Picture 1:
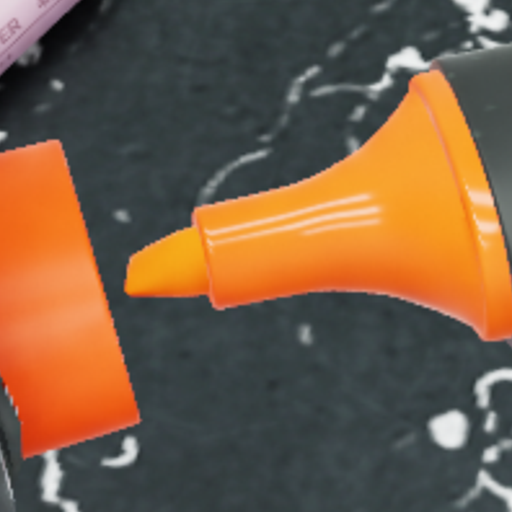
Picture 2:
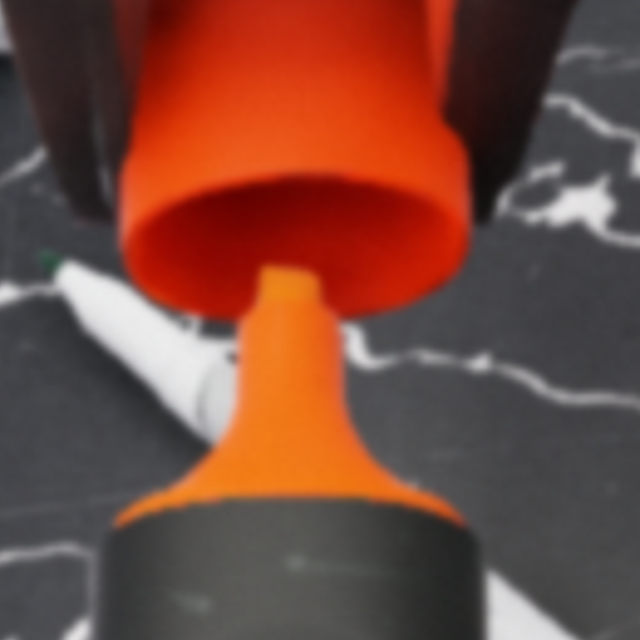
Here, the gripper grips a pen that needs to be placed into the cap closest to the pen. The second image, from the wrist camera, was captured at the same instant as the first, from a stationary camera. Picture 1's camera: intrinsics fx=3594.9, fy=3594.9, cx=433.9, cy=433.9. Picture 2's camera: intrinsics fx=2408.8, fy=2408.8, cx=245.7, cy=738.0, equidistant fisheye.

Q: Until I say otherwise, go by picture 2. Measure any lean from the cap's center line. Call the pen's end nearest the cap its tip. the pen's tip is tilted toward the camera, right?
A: yes
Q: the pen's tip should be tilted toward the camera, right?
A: no
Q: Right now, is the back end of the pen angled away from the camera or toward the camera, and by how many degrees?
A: Away from the camera, 4 degrees
